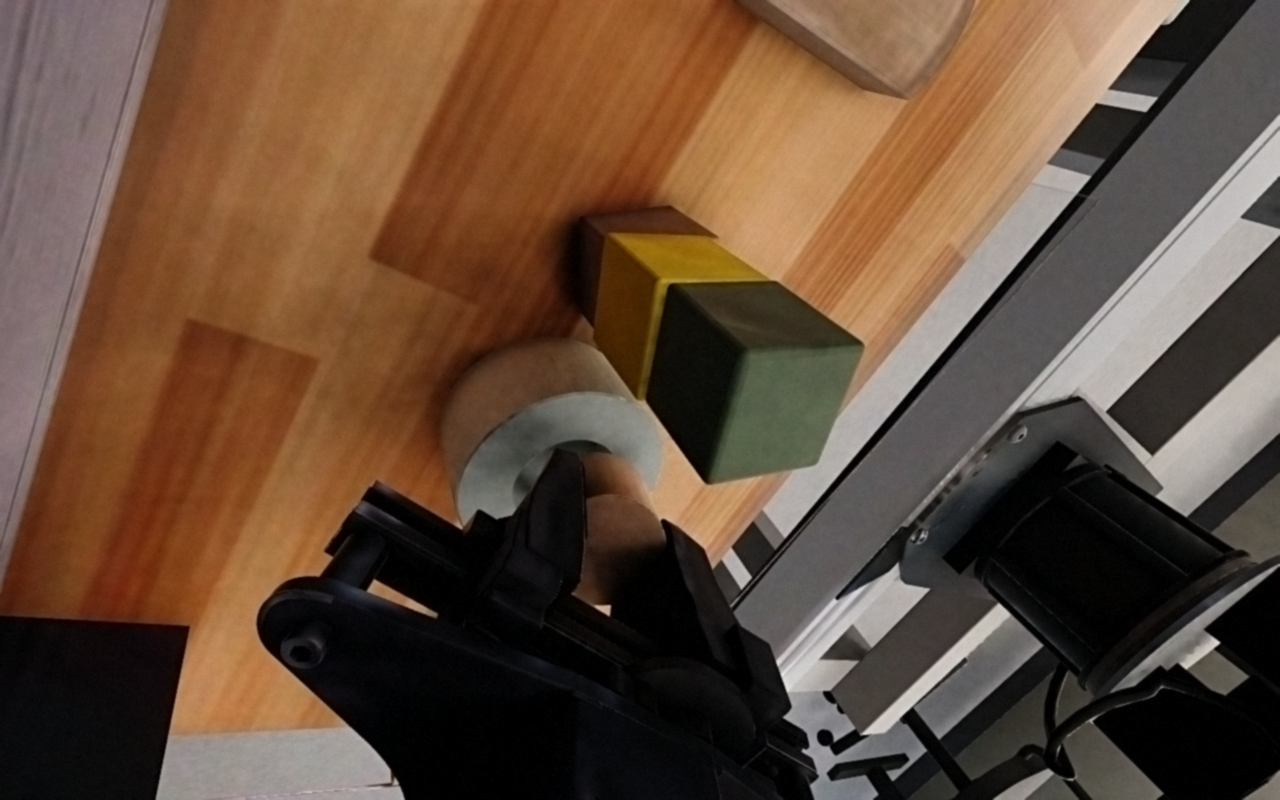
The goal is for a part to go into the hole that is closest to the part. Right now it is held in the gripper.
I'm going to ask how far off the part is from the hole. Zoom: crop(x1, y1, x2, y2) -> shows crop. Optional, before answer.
crop(400, 350, 690, 640)
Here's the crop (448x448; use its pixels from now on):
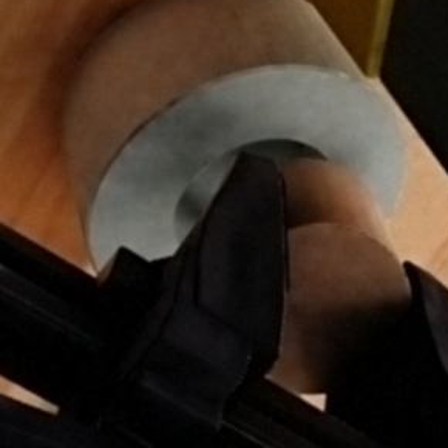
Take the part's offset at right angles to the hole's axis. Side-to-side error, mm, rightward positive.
5 mm
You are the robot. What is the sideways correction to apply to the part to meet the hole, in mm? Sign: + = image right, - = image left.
-5 mm
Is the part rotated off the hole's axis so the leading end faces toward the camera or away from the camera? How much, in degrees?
Away, 24.5°
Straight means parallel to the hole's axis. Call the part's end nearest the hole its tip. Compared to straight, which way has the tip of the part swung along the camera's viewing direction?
Away from the camera
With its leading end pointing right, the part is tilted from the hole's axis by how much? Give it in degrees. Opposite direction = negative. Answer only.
+7.9
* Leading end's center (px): (303, 232)
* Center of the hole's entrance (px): (257, 206)
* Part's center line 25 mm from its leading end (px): (314, 301)
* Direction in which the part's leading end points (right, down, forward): [-0.14, -0.25, 0.96]
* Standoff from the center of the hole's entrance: 10 mm
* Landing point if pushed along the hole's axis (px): (285, 197)
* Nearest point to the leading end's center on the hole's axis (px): (274, 242)
